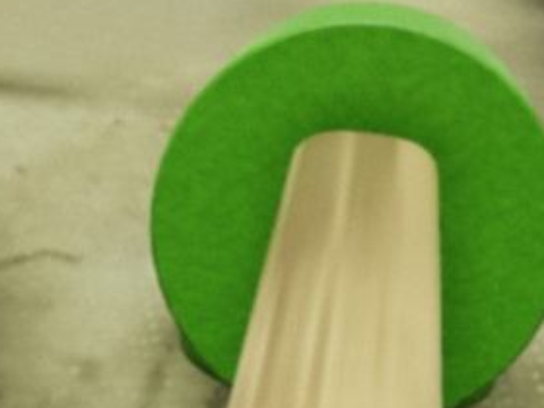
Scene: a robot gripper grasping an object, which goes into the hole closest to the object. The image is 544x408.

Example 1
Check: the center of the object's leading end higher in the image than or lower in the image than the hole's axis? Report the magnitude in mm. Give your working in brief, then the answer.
Leading end at [362, 183], hole at [355, 239]
Gap along the axis ≈ 4.5 mm
Pushed straight in, it lands at [362, 177]
Its miss has a component of 62.2 px up in the image
Scale that way ≈ 6.5 px/mm
Offset = 62.2 / 6.5 = 9.6 mm
Final answer: Higher, 9.6 mm
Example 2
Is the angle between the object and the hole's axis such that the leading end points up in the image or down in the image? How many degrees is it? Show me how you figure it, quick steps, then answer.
Leading end at [362, 183]
50 mm back along its center line: [342, 345]
If it were straight, that would be at [349, 283]
The difference has a component of 63.8 px down in the image
At about 8.46 px/mm, that's 63.8 / 8.46 = 7.5 mm
Its rear end leans asin(7.5 / 50) = 9° that way, so its leading end points up in the image
Final answer: Up, 9°
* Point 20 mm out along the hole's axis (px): [351, 276]
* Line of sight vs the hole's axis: 15°
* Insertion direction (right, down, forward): [0.10, -0.41, 0.91]
